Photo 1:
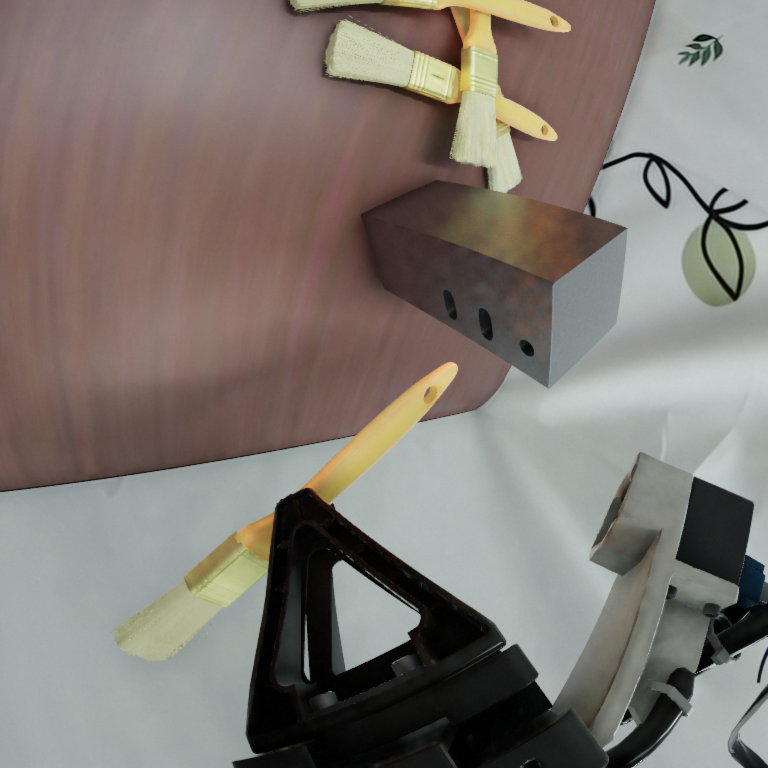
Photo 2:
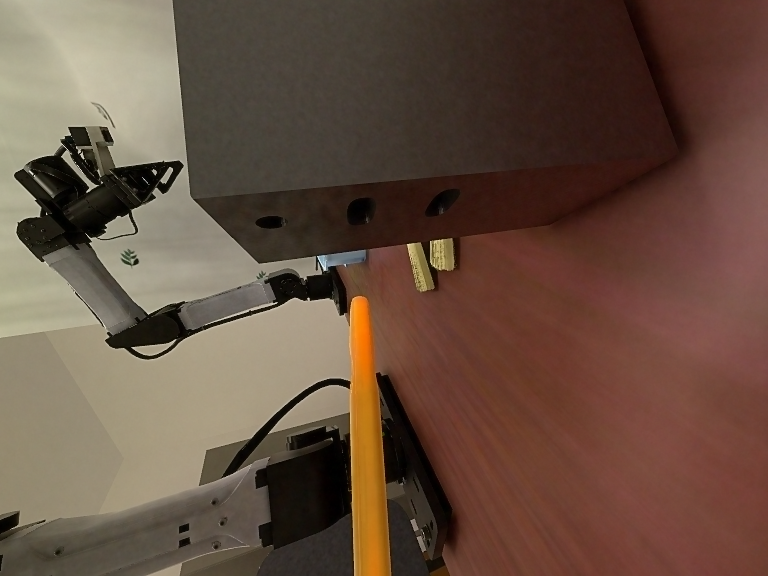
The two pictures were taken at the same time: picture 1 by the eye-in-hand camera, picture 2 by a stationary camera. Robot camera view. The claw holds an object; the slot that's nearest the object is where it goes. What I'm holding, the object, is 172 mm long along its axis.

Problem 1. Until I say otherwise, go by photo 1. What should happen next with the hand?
Tilt the object's tail end 7 deg up in the image and 4 deg away from the camera, pivoting on its leading end. Move the object 6.2 mm up in the image. Then push it straight in.
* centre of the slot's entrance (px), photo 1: (485, 324)
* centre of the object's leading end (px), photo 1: (455, 365)
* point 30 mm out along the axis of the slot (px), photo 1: (432, 362)
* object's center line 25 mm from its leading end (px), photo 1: (412, 405)
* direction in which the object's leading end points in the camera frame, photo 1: [0.71, -0.63, 0.30]
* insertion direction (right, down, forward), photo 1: [0.80, -0.56, 0.24]
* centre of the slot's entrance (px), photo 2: (361, 212)
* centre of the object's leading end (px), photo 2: (359, 296)
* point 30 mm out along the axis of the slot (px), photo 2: (381, 323)
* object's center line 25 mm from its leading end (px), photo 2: (364, 406)
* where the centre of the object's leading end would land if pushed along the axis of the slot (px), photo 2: (343, 208)
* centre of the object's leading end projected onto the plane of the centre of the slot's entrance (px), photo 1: (494, 336)

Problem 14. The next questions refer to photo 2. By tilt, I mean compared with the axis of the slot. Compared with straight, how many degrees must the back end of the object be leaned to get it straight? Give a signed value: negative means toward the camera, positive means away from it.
+3°

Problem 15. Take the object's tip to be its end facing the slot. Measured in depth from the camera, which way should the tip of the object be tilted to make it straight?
Toward the camera
